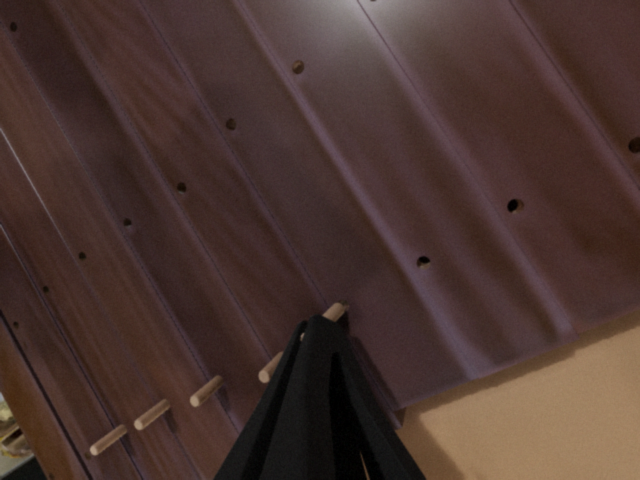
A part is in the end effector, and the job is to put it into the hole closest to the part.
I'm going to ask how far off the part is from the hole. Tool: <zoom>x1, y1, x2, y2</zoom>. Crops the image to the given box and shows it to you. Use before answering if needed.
<zoom>300, 270, 400, 370</zoom>
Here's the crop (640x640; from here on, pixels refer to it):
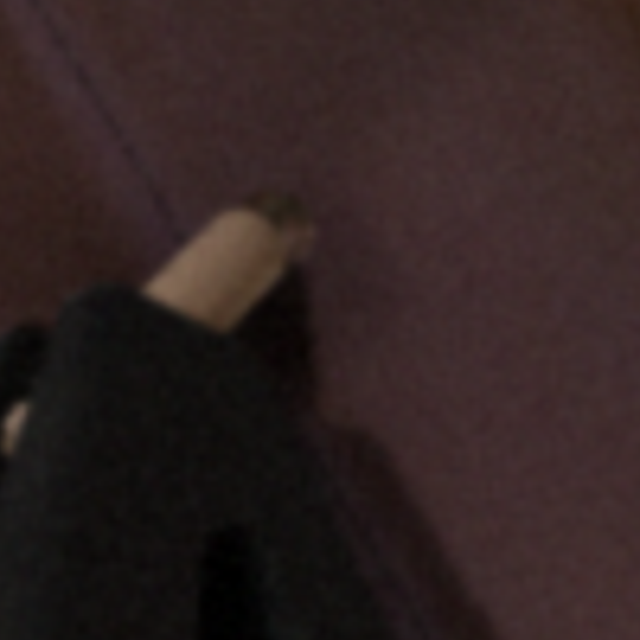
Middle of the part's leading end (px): (251, 244)
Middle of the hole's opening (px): (275, 227)
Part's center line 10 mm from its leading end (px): (189, 306)
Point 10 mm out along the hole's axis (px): (234, 275)
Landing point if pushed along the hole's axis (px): (257, 237)
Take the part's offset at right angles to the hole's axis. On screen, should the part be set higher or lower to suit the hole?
higher
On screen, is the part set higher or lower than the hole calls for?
lower
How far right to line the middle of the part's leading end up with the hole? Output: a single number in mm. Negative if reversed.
1.3
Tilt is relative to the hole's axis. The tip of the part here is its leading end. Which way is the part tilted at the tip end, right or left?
Right
